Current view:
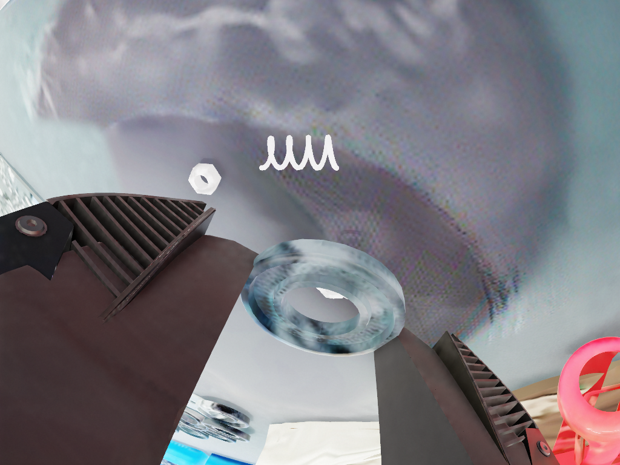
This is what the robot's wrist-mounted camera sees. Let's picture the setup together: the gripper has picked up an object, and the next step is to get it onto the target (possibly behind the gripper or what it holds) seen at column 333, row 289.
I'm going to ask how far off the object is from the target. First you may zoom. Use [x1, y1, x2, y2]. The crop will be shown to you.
[220, 170, 480, 430]
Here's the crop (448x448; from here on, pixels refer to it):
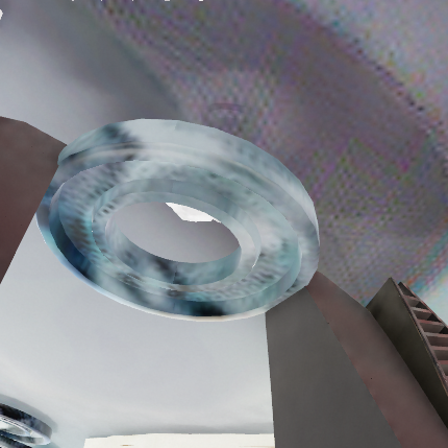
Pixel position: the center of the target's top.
(195, 205)
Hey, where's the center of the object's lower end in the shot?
(178, 224)
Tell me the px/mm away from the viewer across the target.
3.9
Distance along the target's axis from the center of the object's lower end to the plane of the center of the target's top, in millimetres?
5.4 mm
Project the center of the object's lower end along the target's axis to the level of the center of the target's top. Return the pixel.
(183, 202)
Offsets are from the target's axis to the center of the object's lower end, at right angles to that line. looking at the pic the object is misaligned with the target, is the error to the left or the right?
to the left
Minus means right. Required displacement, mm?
-2.3 mm
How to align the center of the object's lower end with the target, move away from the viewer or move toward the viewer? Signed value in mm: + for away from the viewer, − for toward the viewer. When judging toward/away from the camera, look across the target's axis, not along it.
0.3
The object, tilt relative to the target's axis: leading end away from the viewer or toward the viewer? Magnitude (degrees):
Toward, 4.9 deg
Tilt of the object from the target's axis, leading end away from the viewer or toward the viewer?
Toward
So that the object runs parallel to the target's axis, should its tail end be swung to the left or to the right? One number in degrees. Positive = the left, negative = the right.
-0.9
